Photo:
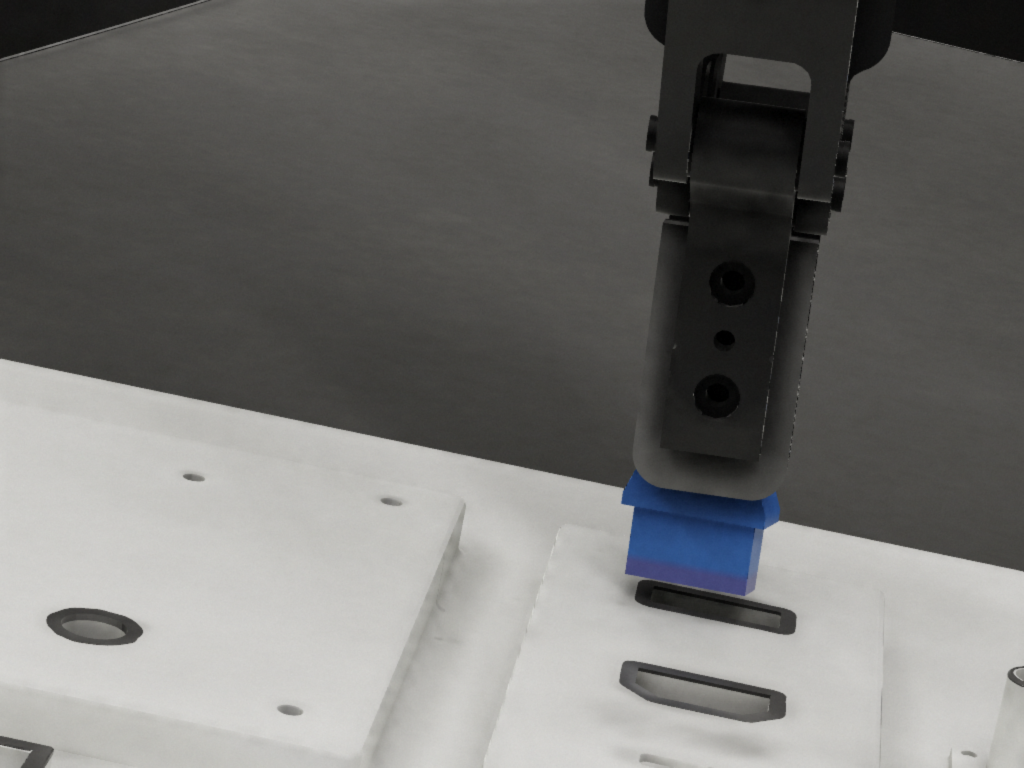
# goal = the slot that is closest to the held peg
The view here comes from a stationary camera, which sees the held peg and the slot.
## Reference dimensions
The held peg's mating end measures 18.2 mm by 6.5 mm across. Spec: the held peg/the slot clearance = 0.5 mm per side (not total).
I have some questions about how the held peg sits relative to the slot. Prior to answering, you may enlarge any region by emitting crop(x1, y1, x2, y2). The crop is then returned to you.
crop(490, 390, 820, 720)
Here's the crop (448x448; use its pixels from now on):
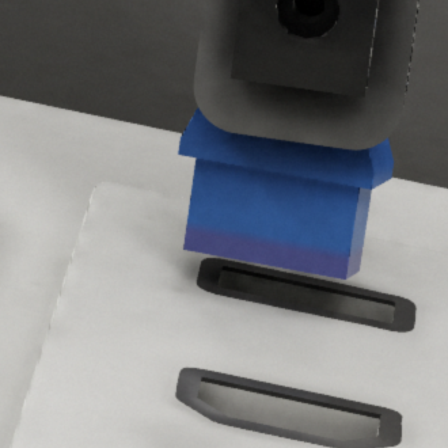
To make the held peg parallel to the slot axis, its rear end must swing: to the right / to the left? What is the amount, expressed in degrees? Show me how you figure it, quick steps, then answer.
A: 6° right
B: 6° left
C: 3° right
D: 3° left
Lower end at [271, 260]
10 mm back along its center line: [284, 169]
If it were straight, that would be at [289, 173]
The difference has a component of 5.7 px to the left
At about 9.39 px/mm, that's 5.7 / 9.39 = 0.6 mm
Its rear end leans asin(0.6 / 10) = 3° that way, so its lower end points to the right
=> C
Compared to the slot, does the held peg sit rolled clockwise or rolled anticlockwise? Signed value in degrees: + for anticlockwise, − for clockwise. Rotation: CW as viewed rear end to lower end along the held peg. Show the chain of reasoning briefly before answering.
Across its lower end, its midline runs from [190, 245] to [353, 275]
Matched to the slot, that would run from [187, 248] to [355, 273]
So it's rolled about 11° clockwise
=> -11
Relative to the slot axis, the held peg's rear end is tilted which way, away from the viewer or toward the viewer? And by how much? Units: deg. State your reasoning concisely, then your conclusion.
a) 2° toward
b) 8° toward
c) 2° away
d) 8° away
Lower end at [271, 260]
10 mm back along its center line: [284, 169]
If it were straight, that would be at [289, 173]
The difference has a component of 4.1 px away from the viewer
At about 2.84 px/mm, that's 4.1 / 2.84 = 1.4 mm
Its rear end leans asin(1.4 / 10) = 8° that way, so its lower end points toward the viewer
=> d
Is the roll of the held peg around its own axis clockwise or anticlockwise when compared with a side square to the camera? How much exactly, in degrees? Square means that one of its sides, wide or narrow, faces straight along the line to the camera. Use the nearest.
Clockwise, 12°
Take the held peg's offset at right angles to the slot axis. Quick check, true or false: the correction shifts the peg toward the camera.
False
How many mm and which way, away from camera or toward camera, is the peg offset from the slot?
2.9 mm toward the camera.
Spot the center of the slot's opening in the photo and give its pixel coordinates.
[307, 294]
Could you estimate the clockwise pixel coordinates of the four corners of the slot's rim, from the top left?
[221, 265], [396, 301], [393, 324], [216, 287]
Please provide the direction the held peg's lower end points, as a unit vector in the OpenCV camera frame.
[-0.13, 0.98, 0.13]
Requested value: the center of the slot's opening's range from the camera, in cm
51.9 cm
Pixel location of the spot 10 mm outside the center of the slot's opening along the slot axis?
[325, 208]
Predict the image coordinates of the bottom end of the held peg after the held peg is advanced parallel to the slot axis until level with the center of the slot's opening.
[264, 294]
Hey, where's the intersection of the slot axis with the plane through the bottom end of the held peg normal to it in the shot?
[314, 260]
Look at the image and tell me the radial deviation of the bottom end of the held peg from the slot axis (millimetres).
5.3 mm
